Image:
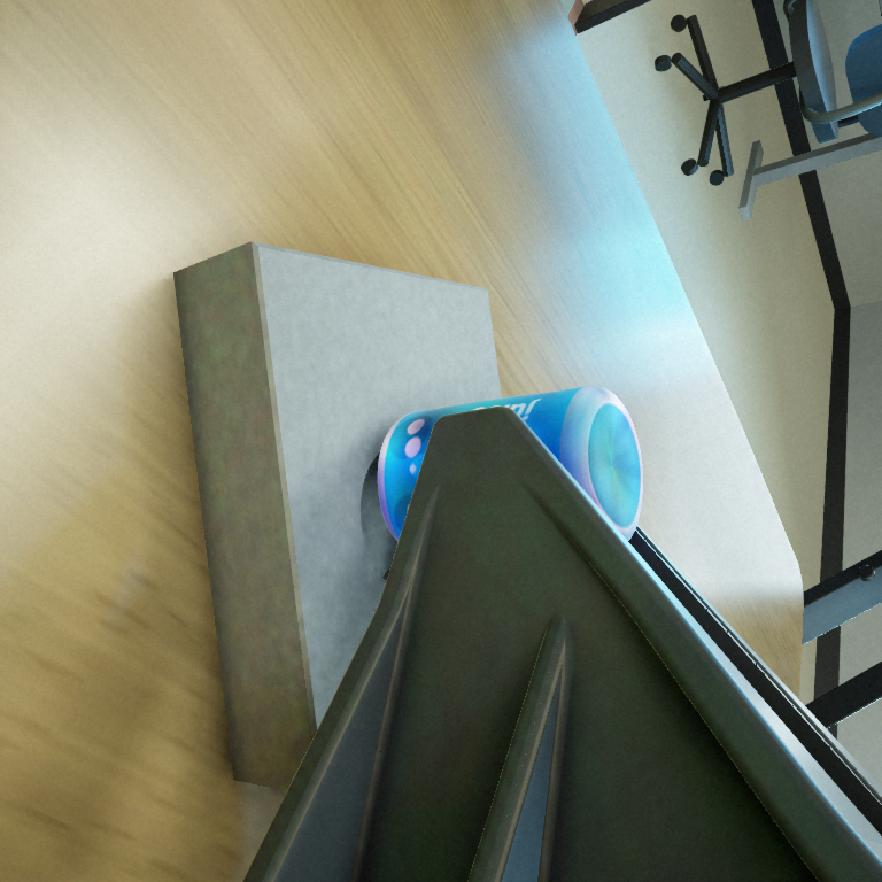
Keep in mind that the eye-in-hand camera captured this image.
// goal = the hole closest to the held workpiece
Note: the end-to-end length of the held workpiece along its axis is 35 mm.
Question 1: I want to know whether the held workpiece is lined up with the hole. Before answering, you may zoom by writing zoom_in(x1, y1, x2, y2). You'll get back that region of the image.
zoom_in(230, 110, 720, 600)
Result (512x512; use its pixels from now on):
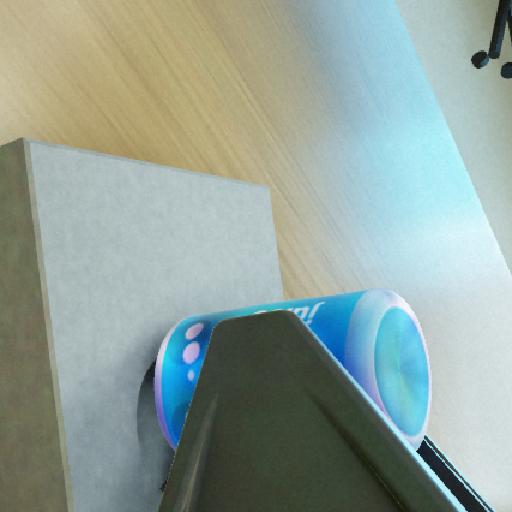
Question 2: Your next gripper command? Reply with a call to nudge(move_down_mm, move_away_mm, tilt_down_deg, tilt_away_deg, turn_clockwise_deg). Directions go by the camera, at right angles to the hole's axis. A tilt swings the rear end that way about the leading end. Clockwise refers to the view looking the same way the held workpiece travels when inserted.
nudge(5.0, 2.4, -1, 0, 0)
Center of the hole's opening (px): (186, 423)
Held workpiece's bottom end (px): (190, 390)
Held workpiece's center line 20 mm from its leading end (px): (304, 381)
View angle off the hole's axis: 51.5 deg
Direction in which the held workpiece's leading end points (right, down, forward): [-0.80, 0.10, 0.59]
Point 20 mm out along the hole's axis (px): (296, 415)
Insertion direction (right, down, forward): [-0.81, 0.12, 0.58]
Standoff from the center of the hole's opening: 3 mm
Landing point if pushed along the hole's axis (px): (173, 392)
